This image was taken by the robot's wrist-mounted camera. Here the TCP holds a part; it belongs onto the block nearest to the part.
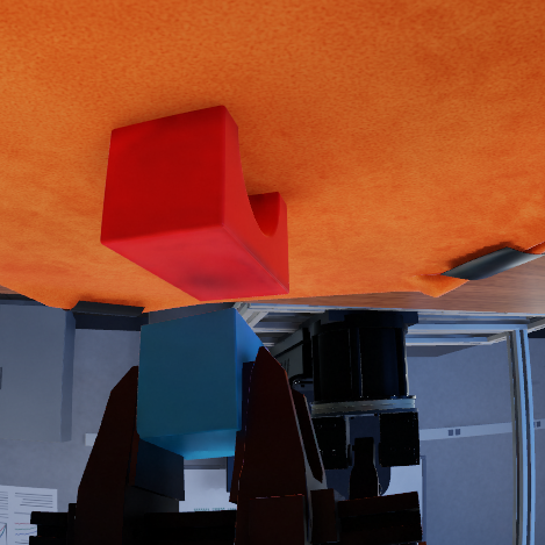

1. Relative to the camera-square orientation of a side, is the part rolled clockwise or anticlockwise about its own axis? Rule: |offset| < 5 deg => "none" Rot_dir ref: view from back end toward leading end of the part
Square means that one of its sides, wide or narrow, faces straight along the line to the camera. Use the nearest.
Anticlockwise
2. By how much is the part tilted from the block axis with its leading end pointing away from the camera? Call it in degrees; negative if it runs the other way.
14
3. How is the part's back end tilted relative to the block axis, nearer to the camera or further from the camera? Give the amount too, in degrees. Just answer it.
Nearer, 14 deg
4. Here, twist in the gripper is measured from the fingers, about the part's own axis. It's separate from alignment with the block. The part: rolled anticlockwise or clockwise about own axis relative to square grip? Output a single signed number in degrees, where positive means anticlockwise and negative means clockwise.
-1
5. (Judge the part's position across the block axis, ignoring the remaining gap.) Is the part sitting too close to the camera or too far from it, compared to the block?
Too far
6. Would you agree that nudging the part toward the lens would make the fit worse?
No
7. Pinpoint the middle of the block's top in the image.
(208, 273)
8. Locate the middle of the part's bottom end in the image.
(207, 338)
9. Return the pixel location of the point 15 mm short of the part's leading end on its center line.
(207, 391)
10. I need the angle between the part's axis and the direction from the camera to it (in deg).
66 deg
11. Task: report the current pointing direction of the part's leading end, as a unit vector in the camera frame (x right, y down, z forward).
[-0.03, -0.89, 0.46]
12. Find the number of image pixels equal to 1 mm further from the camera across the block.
1.1
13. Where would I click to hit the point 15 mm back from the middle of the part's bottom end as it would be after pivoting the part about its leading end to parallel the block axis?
(207, 394)
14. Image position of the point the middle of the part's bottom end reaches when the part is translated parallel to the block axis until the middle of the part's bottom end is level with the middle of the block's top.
(208, 284)
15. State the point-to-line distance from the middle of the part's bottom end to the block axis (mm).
11.1 mm
